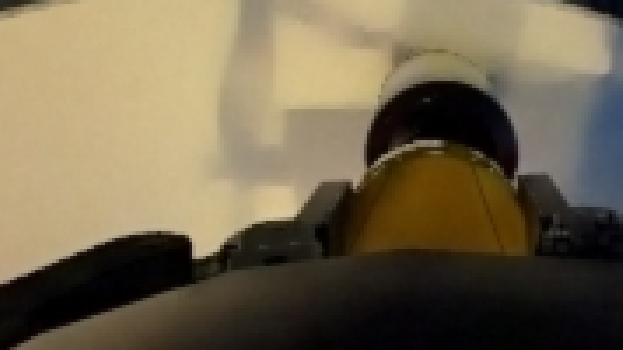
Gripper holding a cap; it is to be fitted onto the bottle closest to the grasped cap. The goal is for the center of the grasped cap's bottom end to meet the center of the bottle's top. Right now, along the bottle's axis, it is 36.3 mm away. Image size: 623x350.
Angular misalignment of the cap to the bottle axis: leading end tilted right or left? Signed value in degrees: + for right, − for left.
0

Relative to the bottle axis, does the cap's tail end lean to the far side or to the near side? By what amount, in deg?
5 degrees to the near side

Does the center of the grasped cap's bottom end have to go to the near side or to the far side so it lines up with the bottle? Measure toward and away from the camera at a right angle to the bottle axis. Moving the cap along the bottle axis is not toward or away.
Far side

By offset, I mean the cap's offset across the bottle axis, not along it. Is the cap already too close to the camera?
Yes
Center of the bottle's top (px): [445, 182]
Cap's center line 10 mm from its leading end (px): [435, 238]
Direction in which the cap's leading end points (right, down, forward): [-0.06, -0.16, 0.99]
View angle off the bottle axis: 18 degrees
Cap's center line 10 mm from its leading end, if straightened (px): [435, 242]
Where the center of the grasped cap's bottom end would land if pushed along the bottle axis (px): [432, 176]
